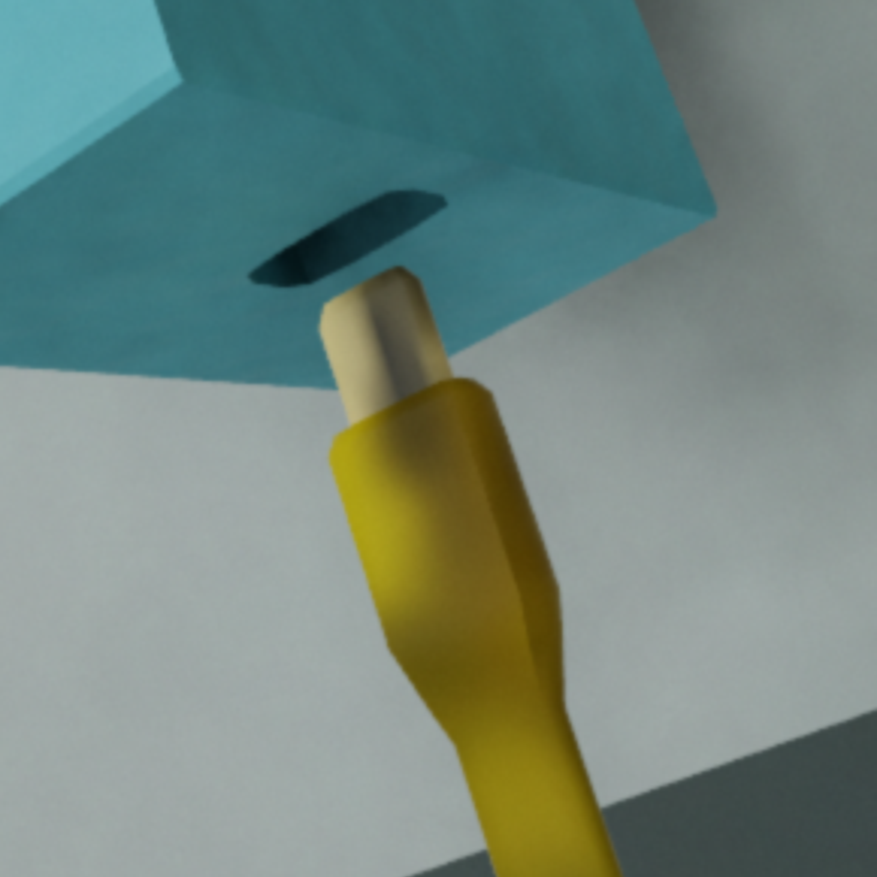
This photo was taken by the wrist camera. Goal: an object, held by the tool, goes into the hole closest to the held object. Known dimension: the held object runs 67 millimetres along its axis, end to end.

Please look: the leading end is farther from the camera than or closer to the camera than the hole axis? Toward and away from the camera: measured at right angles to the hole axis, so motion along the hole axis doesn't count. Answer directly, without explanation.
Closer
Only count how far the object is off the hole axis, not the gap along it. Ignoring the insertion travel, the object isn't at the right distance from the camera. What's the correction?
Move it farther from the camera.
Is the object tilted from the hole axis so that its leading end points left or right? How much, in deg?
Right, 0.7°
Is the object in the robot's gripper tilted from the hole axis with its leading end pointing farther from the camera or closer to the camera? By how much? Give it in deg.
Farther, 0.4°
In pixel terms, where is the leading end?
[364, 287]
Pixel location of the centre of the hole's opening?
[346, 240]
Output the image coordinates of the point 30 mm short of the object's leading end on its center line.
[548, 845]
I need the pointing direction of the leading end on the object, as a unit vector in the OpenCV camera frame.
[-0.29, -0.91, 0.28]
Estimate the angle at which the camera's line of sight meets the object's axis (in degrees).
71.7°
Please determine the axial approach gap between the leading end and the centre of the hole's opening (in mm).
4.5 mm
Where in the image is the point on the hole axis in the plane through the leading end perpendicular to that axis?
[371, 313]
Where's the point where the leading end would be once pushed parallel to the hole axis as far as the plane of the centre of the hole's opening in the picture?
[337, 211]
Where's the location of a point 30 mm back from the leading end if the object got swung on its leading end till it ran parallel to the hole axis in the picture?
[555, 843]
